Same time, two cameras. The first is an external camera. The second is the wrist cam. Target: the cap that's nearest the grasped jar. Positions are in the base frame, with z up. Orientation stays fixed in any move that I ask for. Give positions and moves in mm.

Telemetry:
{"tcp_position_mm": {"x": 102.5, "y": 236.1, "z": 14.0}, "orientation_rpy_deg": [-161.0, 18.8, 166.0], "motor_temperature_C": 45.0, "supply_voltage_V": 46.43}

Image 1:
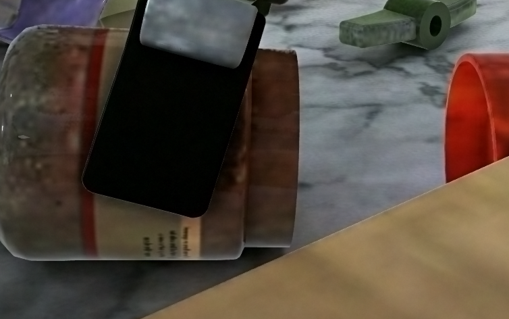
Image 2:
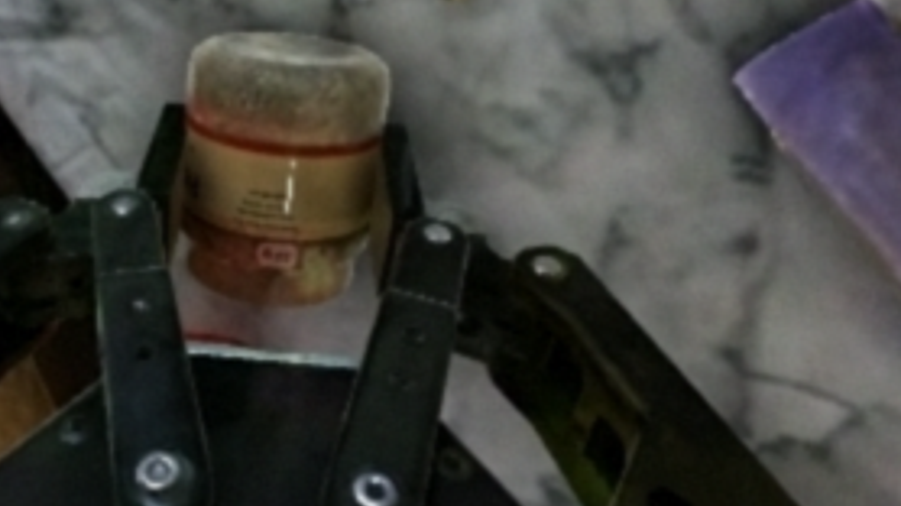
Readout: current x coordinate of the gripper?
102.5 mm
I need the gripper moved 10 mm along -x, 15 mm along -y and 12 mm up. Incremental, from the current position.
{"x": -10.0, "y": -15.0, "z": 12.0}
